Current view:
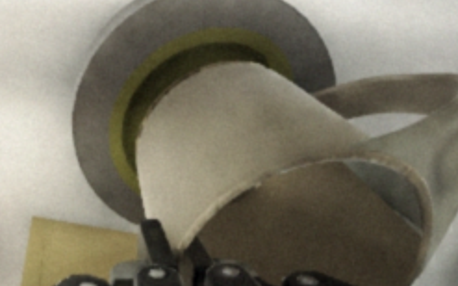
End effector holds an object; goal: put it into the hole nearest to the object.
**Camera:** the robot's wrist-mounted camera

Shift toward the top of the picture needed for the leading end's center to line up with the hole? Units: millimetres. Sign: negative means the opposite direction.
+4.6

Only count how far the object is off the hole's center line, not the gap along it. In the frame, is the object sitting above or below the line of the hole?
Below

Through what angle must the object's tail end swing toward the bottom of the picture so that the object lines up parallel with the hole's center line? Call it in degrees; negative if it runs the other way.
-1
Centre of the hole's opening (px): (203, 126)
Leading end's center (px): (215, 141)
